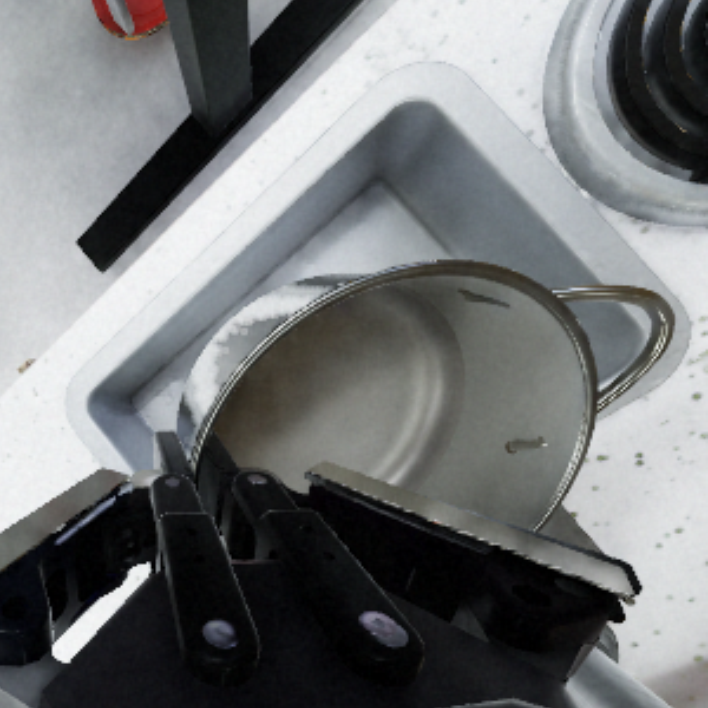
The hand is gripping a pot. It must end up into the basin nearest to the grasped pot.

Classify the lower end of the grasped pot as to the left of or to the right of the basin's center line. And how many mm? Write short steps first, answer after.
Leading end at (303, 416), basin at (317, 380)
Gap along the axis ≈ 51.4 mm
Pushed straight in, it lands at (295, 409)
Its miss has a component of 19.5 px to the left
Scale that way ≈ 2.01 px/mm
Offset = 19.5 / 2.01 = 9.7 mm
=> 9.7 mm left
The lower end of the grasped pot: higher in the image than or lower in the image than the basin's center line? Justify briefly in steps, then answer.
Leading end at (303, 416), basin at (317, 380)
Gap along the axis ≈ 51.4 mm
Pushed straight in, it lands at (295, 409)
Its miss has a component of 29.0 px toward the bottom of the picture
Scale that way ≈ 1.88 px/mm
Offset = 29.0 / 1.88 = 15.4 mm
=> lower
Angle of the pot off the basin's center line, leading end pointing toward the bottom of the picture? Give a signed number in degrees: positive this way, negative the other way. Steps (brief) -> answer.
Leading end at (303, 416)
50 mm back along its center line: (366, 467)
If it were straight, that would be at (316, 427)
The difference has a component of 39.6 px toward the bottom of the picture
At about 2.9 px/mm, that's 39.6 / 2.9 = 13.7 mm
Its rear end leans asin(13.7 / 50) = 16° that way, so its leading end points toward the top of the picture
=> -16
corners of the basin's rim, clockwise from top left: (76, 403), (419, 81), (666, 347), (240, 606)
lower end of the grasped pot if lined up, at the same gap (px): (331, 380)
